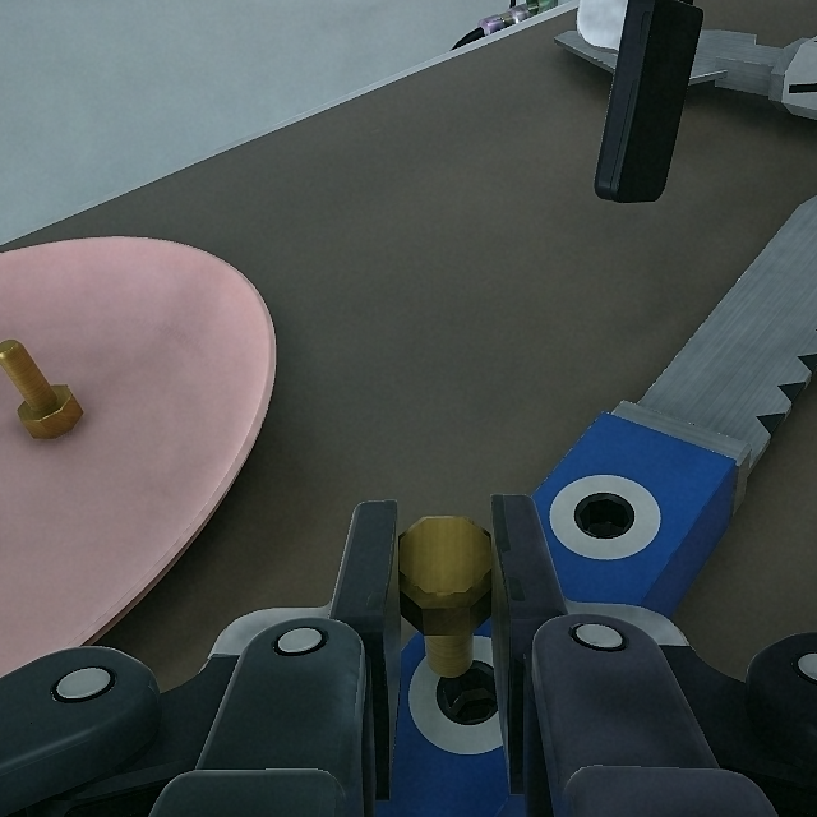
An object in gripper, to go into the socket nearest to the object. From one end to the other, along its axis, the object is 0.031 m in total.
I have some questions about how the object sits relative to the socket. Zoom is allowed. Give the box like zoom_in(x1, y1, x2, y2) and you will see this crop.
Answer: zoom_in(340, 560, 550, 770)
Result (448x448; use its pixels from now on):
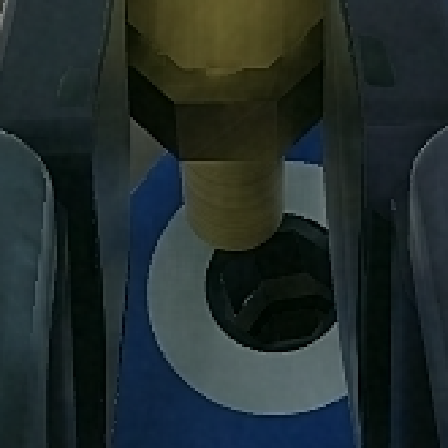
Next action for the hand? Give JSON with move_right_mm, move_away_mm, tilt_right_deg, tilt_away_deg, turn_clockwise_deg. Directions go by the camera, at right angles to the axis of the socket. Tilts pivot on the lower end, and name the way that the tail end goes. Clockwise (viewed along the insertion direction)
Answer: {"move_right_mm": 1.7, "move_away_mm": -4.9, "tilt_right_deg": -7, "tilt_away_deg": 3, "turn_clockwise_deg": 0}
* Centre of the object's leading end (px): [234, 216]
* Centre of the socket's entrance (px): [276, 280]
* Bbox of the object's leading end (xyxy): [188, 173, 281, 260]
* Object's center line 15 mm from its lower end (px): [230, 113]
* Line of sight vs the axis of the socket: 28 deg
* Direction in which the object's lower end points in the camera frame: [0.06, 0.73, 0.69]
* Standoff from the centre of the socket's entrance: 2.6 mm
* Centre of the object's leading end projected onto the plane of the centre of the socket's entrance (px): [240, 232]
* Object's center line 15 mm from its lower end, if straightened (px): [202, 113]
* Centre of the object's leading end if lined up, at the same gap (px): [271, 263]
